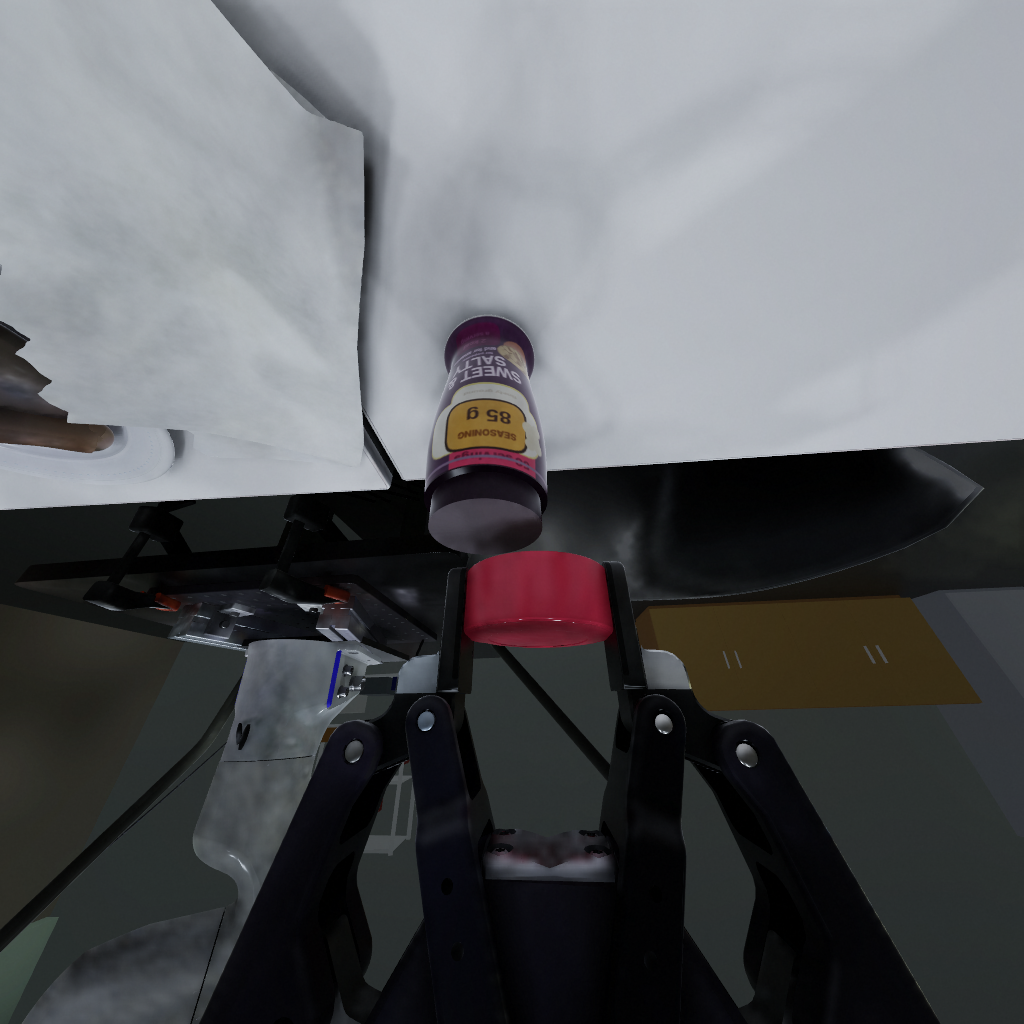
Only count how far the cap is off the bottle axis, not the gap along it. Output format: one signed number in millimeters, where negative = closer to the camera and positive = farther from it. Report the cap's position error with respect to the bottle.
6
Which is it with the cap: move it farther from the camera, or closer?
Move it closer to the camera, 6 mm.
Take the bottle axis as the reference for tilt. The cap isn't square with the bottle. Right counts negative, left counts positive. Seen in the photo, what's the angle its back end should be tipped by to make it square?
-2°
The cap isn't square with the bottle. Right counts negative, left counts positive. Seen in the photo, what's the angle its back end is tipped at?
2°
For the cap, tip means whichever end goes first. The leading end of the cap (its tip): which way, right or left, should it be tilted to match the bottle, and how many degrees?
Left, 2°
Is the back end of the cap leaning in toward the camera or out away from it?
away
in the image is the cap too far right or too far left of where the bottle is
too far right
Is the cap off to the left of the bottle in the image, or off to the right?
It's off to the right.
